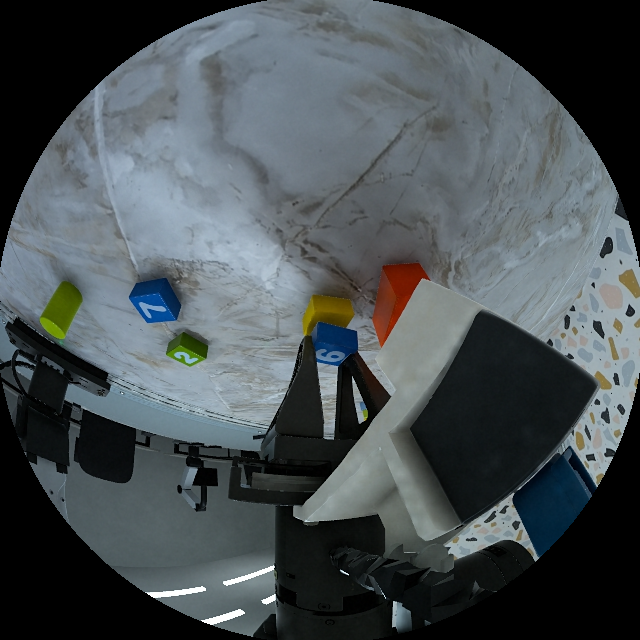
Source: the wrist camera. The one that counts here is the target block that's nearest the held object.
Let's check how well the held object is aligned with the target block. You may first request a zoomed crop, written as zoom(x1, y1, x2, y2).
zoom(260, 270, 360, 370)
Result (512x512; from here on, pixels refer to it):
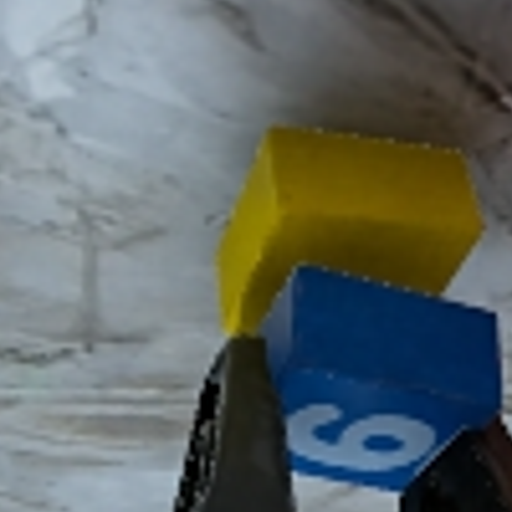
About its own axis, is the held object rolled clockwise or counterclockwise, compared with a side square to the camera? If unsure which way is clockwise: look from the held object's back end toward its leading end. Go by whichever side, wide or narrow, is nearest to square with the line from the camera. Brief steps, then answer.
Across its leading end, its midline runs from (261, 315) to (454, 361)
Square to the camera, that would run from (256, 337) to (464, 340)
So it's rolled about 22° clockwise
So: Clockwise
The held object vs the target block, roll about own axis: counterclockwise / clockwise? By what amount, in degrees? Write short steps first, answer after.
Across its leading end, its midline runs from (261, 315) to (454, 361)
Matched to the target block, that would run from (260, 317) to (455, 359)
So it's rolled about 2° clockwise
So: Clockwise, 2°
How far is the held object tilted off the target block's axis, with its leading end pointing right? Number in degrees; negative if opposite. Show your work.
Leading end at (360, 339)
10 mm back along its center line: (359, 404)
If it were straight, that would be at (372, 403)
The difference has a component of 12.9 px left
At about 7.74 px/mm, that's 12.9 / 7.74 = 1.7 mm
Its back end leans asin(1.7 / 10) = 10° that way, so its leading end points right
So: 10
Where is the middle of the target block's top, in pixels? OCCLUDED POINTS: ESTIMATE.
(350, 287)
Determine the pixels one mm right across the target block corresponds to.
7.4
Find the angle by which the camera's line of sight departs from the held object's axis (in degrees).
57°
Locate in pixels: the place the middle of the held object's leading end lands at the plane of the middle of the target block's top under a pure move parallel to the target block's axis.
(353, 300)
